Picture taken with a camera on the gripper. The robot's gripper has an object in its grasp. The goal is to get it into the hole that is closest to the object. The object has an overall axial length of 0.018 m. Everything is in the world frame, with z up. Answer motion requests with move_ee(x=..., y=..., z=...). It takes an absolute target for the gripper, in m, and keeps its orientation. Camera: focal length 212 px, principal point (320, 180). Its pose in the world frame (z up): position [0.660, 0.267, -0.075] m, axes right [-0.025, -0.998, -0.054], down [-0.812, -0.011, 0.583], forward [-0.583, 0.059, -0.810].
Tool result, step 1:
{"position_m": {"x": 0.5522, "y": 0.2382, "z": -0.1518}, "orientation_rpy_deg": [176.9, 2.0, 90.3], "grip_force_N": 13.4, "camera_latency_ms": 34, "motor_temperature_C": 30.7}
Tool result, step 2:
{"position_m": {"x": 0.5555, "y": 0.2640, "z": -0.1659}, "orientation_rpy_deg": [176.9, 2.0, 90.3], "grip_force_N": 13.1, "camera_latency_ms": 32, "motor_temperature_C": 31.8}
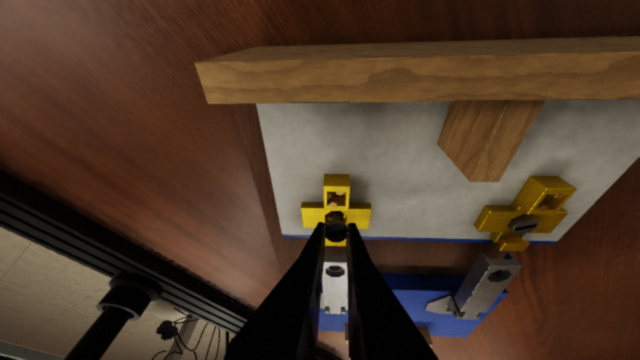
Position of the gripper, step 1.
{"x": 0.5522, "y": 0.2382, "z": -0.1518}

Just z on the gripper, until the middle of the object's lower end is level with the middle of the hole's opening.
move_ee(x=0.5555, y=0.2640, z=-0.1664)
